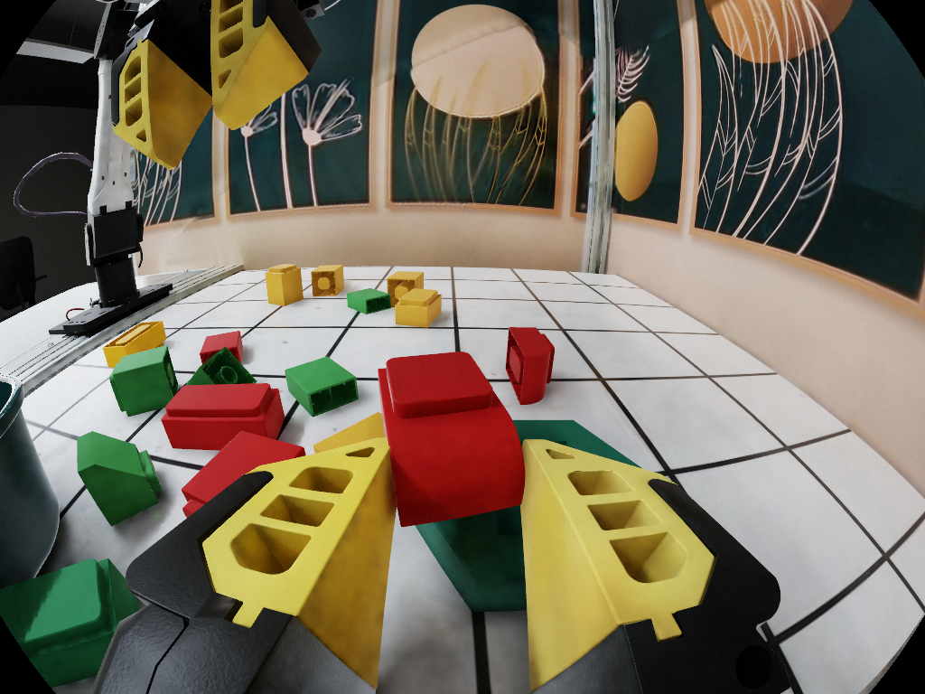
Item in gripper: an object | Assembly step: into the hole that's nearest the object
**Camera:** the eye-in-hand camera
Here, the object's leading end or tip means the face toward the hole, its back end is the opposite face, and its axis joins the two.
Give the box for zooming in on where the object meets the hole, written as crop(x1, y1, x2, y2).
crop(180, 174, 700, 694)
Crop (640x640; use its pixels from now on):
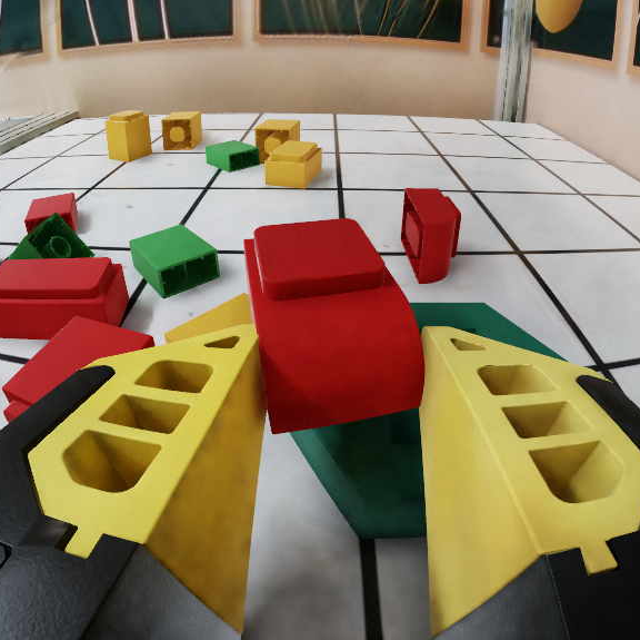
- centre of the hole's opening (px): (441, 378)
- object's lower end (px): (323, 348)
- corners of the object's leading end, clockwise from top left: (248, 300), (358, 287), (422, 406), (271, 434)
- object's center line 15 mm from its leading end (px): (322, 297)
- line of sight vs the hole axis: 47°
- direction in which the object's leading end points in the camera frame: [-0.02, 0.91, 0.41]
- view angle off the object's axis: 49°
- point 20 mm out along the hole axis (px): (451, 325)
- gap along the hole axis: 22.1 mm
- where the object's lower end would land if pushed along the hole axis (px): (323, 409)
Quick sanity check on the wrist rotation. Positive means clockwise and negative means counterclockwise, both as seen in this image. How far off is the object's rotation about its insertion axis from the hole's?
-16°
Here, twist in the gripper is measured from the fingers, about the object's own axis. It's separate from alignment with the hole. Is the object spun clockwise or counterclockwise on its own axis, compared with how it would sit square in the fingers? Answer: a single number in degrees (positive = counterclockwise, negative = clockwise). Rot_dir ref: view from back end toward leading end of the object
16
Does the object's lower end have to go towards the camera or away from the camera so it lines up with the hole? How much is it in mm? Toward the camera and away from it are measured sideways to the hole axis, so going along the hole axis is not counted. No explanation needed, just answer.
17.0 mm away
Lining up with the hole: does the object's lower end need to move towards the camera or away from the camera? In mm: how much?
17.0 mm away
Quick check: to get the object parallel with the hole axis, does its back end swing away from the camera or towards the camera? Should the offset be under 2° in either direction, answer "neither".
neither
